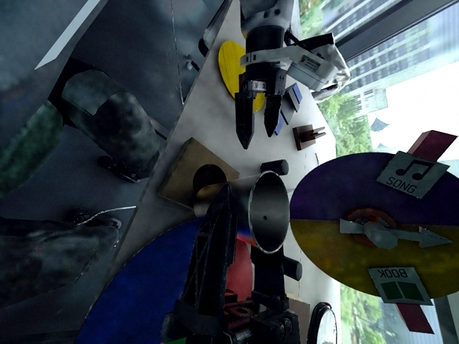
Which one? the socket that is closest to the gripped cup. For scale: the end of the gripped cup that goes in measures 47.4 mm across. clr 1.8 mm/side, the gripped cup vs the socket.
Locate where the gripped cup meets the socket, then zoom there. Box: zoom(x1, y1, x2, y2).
zoom(160, 120, 310, 270)
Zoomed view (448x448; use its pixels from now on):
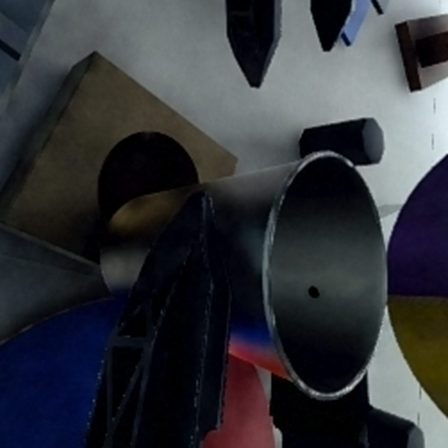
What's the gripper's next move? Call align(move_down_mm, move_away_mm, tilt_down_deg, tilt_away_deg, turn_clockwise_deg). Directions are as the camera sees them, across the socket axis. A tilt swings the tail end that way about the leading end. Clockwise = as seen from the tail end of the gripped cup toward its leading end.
align(-24.4, 2.8, 1, -4, 0)
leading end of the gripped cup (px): (148, 251)
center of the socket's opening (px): (153, 191)
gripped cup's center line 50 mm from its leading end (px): (243, 259)
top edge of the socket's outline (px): (156, 131)
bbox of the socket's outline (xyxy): [97, 131, 200, 252]
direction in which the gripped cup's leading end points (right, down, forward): [-0.70, 0.11, 0.71]
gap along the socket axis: 2.9 mm
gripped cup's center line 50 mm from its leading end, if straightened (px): (236, 262)
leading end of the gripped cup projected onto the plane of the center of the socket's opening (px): (144, 250)
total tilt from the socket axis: 4 degrees
